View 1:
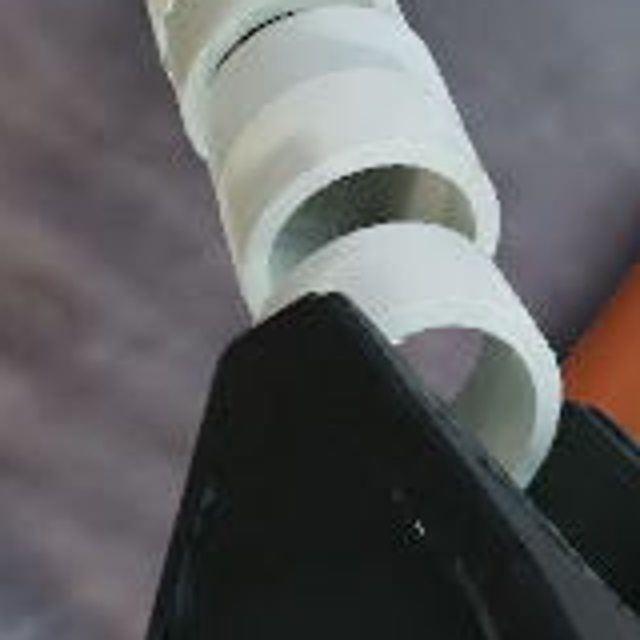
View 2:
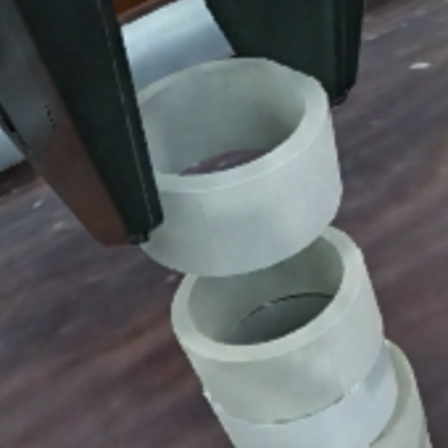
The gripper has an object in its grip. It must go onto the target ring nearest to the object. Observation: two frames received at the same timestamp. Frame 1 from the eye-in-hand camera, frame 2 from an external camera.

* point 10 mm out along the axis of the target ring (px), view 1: (407, 343)
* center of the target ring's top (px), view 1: (373, 253)
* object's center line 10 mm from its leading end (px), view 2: (214, 119)
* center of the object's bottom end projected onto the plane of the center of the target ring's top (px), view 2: (265, 270)
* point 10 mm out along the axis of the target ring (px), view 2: (232, 209)

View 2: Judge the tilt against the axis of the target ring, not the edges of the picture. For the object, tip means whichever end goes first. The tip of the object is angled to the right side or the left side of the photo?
It is angled to the left side.

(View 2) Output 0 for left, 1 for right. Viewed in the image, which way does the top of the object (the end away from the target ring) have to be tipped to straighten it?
0
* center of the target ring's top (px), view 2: (264, 284)

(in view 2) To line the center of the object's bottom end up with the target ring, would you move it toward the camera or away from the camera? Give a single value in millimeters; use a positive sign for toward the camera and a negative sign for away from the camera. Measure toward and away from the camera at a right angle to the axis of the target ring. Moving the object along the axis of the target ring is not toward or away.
2

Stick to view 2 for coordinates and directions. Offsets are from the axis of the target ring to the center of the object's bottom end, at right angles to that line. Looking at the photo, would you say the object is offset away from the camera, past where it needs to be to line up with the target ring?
Yes
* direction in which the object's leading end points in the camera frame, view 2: [0.19, 0.75, 0.63]
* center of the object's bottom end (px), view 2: (236, 201)

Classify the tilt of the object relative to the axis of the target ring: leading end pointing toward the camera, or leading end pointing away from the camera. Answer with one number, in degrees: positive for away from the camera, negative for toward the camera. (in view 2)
7
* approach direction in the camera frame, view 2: [0.32, 0.78, 0.54]
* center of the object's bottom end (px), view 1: (377, 347)
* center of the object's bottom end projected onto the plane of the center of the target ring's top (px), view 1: (347, 261)

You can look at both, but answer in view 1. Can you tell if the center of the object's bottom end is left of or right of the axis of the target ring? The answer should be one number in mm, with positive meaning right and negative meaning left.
-2

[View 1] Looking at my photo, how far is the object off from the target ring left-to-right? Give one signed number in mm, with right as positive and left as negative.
-2 mm
